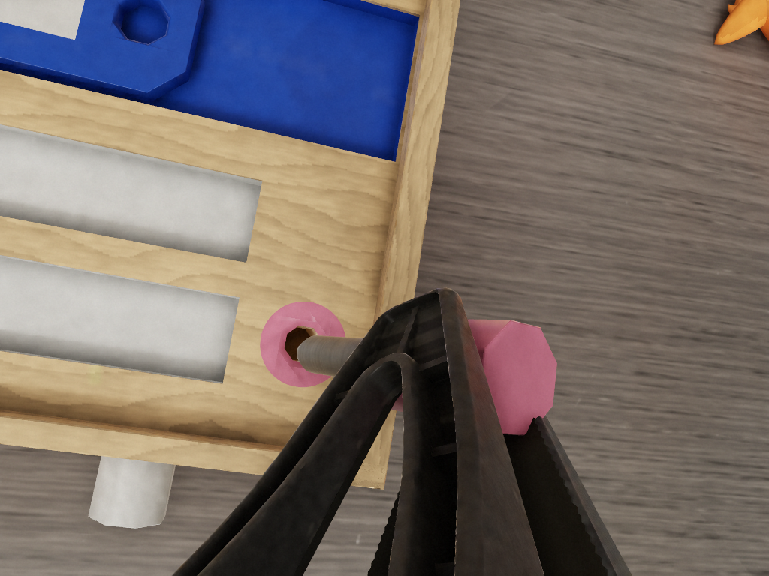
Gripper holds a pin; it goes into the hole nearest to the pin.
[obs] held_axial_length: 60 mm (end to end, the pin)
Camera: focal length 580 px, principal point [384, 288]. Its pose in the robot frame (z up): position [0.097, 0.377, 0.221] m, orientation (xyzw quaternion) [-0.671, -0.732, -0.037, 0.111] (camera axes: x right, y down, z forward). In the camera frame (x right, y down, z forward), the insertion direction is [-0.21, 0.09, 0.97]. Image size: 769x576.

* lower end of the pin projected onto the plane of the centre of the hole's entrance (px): [299, 351]
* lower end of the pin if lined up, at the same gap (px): [311, 344]
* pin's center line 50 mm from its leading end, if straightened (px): [337, 358]

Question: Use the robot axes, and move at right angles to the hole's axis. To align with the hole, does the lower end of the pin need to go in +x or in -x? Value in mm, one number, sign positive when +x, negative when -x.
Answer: -2.0
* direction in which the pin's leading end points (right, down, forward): [-0.59, 0.03, 0.81]

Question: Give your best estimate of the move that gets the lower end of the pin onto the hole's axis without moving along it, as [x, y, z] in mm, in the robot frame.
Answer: [-2.0, 0.9, 0.0]

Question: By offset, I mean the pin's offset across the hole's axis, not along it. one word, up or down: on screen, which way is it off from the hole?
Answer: down

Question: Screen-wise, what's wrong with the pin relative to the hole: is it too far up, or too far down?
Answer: It's too far down on the screen.

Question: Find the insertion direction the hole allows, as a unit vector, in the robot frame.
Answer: [0.00, 0.00, -1.00]
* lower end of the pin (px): [306, 352]

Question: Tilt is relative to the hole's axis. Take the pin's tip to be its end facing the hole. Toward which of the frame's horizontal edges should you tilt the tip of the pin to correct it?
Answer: Toward the bottom edge

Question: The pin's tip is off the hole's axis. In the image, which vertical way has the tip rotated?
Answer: Up
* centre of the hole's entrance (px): [303, 344]

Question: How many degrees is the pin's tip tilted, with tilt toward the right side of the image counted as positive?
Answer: -24°

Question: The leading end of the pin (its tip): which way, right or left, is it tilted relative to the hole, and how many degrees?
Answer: Left, 24°
